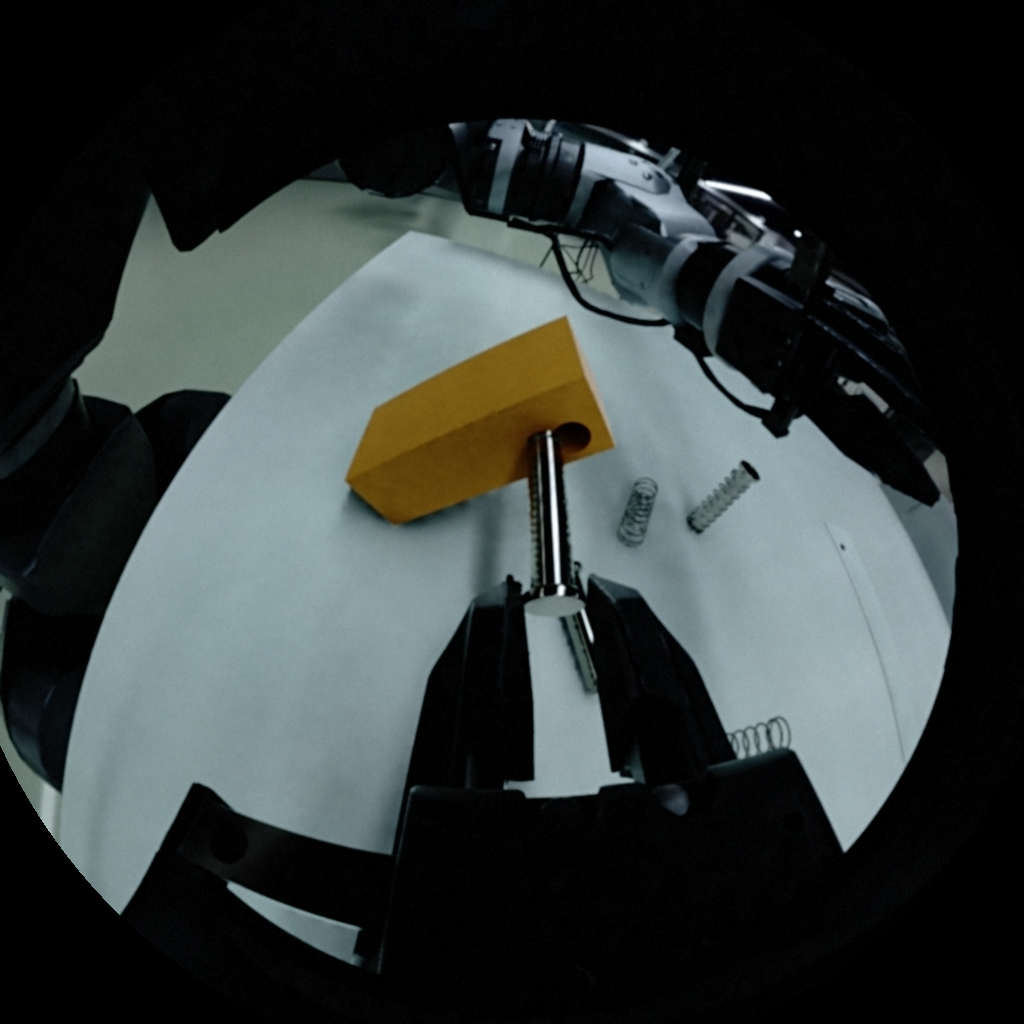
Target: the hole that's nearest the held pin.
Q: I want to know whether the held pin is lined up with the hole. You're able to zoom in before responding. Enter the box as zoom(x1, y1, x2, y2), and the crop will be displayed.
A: zoom(430, 370, 610, 550)
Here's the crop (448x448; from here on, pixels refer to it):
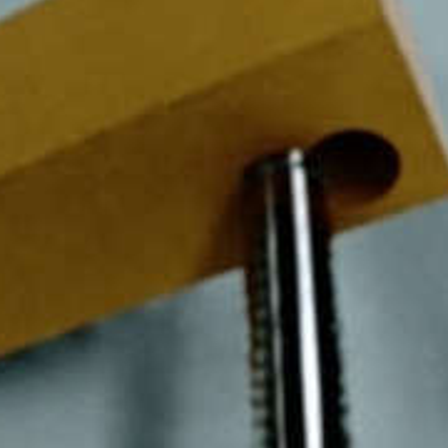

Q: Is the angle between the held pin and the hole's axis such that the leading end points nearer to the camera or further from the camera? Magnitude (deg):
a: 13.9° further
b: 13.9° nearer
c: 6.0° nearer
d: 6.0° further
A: c

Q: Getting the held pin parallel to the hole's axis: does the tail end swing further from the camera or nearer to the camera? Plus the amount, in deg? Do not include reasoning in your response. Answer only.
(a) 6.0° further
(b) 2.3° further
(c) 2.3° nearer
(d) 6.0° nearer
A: d

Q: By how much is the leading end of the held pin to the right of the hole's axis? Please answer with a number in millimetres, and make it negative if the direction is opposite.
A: -9.4

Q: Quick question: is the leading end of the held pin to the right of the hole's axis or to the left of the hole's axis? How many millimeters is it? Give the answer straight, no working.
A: Left, 9.4 mm
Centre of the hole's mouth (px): [351, 169]
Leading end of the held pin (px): [283, 179]
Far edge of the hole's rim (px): [354, 206]
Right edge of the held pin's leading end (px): [327, 174]
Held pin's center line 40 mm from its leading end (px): [300, 439]
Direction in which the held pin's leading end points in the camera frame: [0.00, -0.83, 0.55]

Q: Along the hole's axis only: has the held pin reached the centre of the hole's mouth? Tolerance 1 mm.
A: Yes
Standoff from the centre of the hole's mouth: 0.8 mm
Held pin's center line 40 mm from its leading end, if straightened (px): [302, 418]
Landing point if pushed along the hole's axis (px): [283, 176]
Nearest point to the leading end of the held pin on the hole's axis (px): [352, 173]
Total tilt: 6.1°
